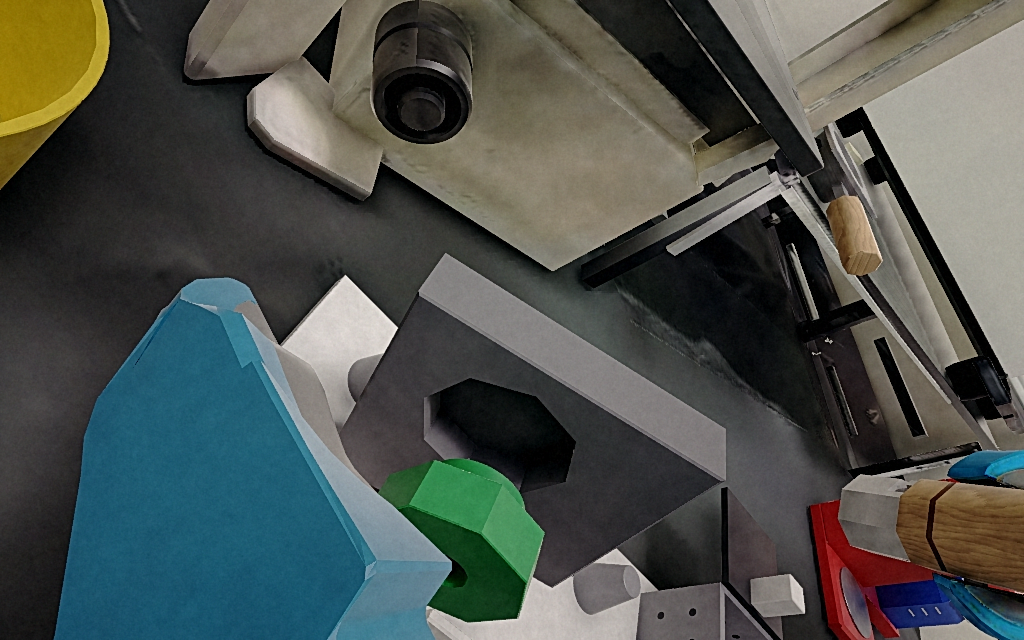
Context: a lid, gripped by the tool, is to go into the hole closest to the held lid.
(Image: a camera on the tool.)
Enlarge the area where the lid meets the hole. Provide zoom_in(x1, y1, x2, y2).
zoom_in(400, 310, 690, 600)
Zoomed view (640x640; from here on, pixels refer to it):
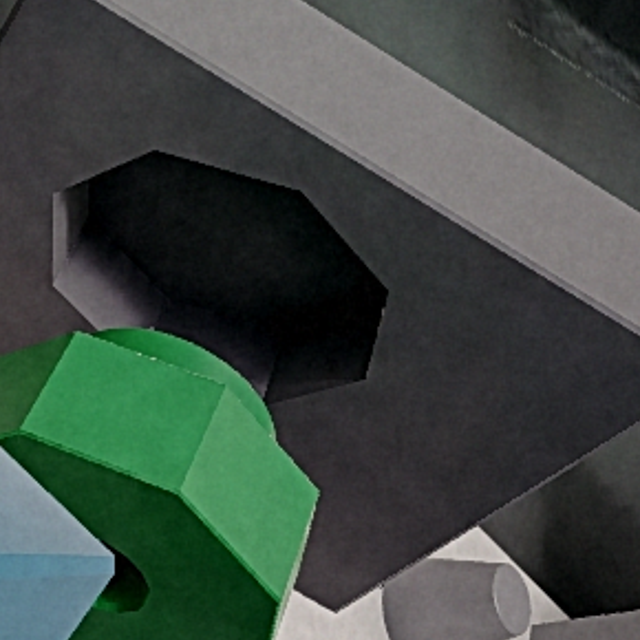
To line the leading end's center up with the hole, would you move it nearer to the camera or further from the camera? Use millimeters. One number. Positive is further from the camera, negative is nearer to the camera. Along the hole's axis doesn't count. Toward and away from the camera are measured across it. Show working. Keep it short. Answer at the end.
Leading end at (168, 407), hole at (211, 288)
Gap along the axis ≈ 19.8 mm
Pushed straight in, it lands at (215, 287)
Its miss has a component of 2.0 px nearer to the camera
Scale that way ≈ 4.64 px/mm
Offset = 2.0 / 4.64 = 0.4 mm
So: 0.4
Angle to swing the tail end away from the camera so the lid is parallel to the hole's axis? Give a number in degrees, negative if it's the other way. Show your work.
If it were straight, the lid would be seen about 57° from end-on
It's seen about 56° from end-on
Its tail end leans 57 - 56 = 1° nearer to the camera, so its leading end points further from the camera
So: 1
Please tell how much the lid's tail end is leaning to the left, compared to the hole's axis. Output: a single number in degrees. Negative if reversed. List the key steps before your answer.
Leading end at (168, 407)
10 mm back along its center line: (136, 474)
If it were straight, that would be at (140, 477)
The difference has a component of 5.4 px to the left
At about 8.54 px/mm, that's 5.4 / 8.54 = 0.6 mm
Its tail end leans asin(0.6 / 10) = 3° that way, so its leading end points to the right
So: 3
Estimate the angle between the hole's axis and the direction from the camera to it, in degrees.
52
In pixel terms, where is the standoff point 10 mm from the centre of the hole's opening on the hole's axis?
(188, 346)
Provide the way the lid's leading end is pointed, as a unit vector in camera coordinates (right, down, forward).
[0.33, -0.55, 0.77]
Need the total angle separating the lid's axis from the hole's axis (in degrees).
4
